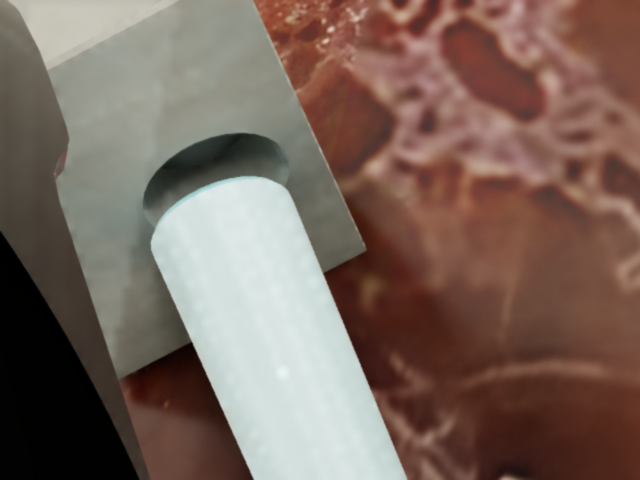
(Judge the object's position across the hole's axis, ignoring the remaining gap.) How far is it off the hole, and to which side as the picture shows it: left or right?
1.9 mm to the left

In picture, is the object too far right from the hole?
No

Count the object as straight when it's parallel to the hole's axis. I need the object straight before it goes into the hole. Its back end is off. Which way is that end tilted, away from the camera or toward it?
Away from the camera.

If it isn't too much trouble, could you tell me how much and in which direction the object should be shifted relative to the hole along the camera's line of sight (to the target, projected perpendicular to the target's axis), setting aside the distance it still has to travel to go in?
2.5 mm toward the camera
